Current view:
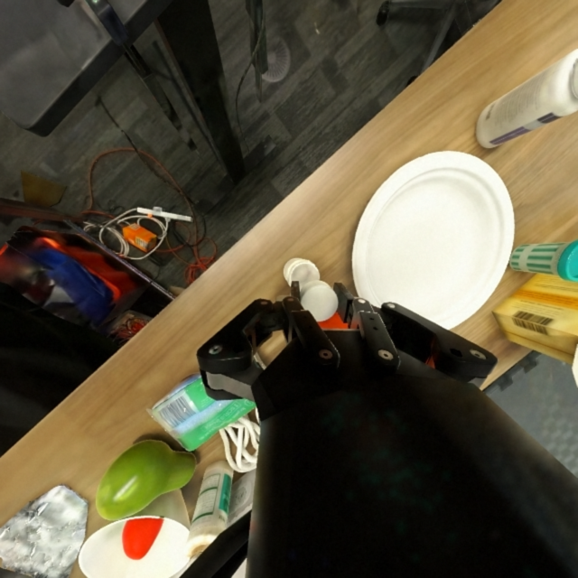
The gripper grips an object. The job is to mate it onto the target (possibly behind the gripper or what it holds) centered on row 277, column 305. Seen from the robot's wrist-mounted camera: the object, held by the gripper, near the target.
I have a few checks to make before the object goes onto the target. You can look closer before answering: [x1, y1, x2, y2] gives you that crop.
[260, 240, 360, 340]
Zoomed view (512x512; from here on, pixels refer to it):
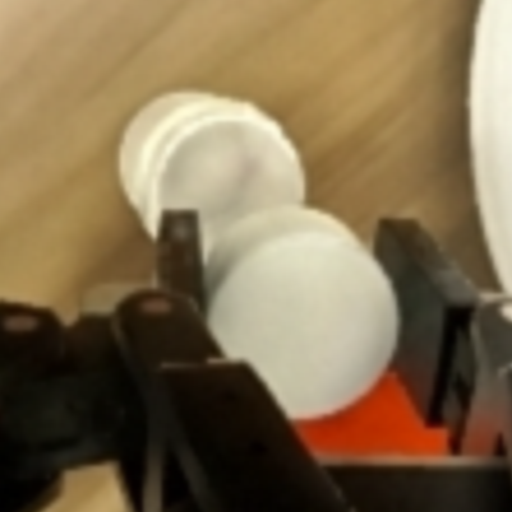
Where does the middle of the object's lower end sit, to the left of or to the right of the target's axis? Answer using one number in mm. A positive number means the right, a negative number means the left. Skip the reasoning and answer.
8.6
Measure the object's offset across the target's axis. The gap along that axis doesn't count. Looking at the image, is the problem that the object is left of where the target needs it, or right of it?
It's right of it.
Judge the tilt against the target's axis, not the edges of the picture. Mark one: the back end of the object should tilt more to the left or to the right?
right
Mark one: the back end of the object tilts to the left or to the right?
left
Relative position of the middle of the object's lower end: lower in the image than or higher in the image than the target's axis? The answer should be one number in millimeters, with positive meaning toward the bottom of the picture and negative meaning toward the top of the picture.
17.1
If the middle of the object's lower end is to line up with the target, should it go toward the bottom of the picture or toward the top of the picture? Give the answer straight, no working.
Up
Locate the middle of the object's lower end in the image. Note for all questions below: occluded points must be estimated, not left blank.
[284, 292]
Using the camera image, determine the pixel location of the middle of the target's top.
[229, 193]
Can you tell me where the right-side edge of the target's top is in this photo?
[305, 191]
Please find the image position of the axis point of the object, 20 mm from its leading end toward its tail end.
[304, 331]
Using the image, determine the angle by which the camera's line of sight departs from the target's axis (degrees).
16°
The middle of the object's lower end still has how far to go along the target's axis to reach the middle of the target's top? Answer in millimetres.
Unclear at this size: roughly 5 to 24 mm. A closer look would help.
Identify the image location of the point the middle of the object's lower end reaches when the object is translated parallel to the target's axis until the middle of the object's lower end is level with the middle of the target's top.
[270, 279]
